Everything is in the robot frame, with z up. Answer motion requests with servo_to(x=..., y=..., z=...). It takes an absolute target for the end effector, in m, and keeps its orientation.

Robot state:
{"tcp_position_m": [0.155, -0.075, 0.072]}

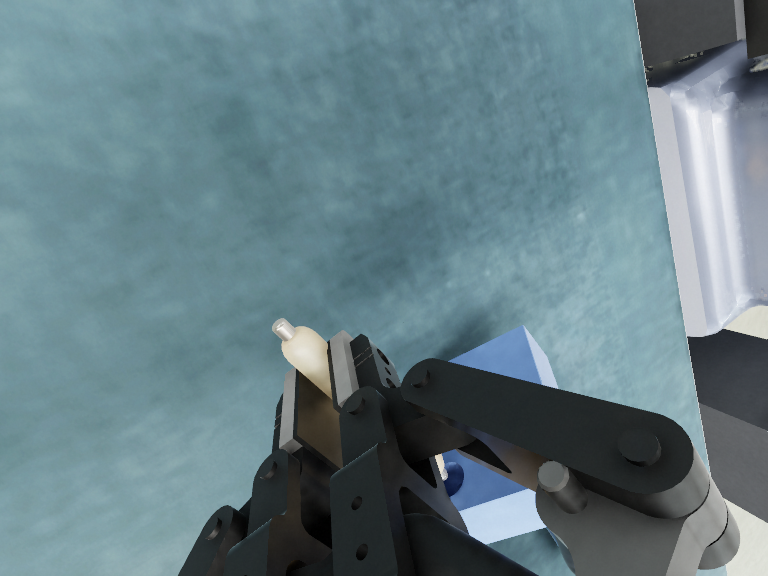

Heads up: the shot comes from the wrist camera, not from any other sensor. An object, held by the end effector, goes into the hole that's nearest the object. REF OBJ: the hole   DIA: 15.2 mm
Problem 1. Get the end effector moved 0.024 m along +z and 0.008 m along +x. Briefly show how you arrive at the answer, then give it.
Now at [0.155, -0.075, 0.072]
Move by [0.008, 0.000, 0.024]
x: 0.155 + 0.008 = 0.163
y: -0.075 + 0.000 = -0.075
z: 0.072 + 0.024 = 0.096
Answer: servo_to(x=0.163, y=-0.075, z=0.096)
